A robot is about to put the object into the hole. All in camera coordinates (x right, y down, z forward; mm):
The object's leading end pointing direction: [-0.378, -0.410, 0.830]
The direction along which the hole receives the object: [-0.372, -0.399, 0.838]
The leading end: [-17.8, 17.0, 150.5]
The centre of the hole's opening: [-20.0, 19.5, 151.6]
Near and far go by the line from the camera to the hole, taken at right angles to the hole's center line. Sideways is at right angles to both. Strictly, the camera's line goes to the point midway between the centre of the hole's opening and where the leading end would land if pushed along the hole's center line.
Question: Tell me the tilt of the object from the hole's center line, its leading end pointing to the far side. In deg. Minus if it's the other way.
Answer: -0.9
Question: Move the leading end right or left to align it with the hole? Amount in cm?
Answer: Left, 0.29 cm
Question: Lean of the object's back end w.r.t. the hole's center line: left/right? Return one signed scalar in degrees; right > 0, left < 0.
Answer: 0.1
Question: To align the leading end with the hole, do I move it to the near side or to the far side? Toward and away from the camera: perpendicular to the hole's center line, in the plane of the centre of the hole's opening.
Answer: Far side
